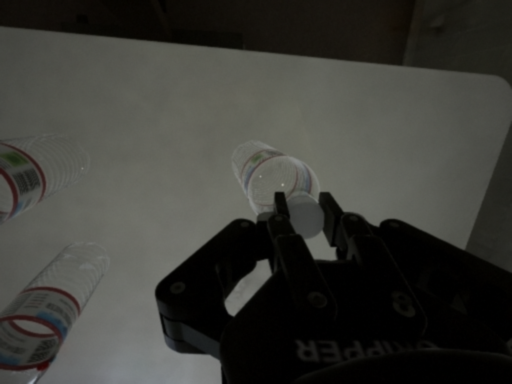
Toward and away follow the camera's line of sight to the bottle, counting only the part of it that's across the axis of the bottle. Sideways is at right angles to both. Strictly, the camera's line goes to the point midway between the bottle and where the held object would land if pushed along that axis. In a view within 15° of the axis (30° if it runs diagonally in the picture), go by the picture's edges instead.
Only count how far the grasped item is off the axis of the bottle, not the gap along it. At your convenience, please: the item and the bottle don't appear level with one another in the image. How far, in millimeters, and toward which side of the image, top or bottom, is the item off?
Toward the bottom, 2.4 mm
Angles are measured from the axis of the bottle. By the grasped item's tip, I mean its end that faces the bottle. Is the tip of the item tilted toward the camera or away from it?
away
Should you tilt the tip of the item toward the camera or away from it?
toward
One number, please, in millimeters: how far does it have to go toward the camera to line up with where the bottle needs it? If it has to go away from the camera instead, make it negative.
-1.4 mm
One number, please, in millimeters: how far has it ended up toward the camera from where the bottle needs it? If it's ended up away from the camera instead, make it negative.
+1.4 mm
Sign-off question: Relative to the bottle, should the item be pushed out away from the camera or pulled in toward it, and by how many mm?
Out away from the camera, 1.4 mm
